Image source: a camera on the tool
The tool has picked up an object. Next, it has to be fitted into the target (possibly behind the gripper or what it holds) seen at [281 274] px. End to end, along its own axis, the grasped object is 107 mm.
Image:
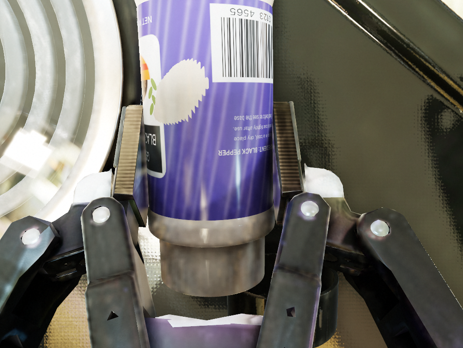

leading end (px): (213, 273)
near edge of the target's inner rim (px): (287, 299)
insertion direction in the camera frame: [0.03, 0.98, 0.17]
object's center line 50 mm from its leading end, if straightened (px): (207, 138)
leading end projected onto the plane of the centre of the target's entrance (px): (213, 287)

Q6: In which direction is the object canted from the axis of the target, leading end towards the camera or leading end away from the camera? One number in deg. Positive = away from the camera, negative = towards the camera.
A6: 0

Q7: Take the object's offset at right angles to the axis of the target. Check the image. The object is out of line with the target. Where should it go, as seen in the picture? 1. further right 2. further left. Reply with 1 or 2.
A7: 1

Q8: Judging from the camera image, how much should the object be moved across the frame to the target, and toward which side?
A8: 26.2 mm toward the right

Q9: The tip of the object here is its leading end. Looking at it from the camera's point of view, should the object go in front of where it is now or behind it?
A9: behind

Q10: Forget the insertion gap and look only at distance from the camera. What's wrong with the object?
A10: Too close to the camera.

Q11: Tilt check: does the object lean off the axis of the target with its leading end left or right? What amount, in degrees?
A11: left, 1°

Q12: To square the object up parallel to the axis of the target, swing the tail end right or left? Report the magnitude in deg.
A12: left, 1°
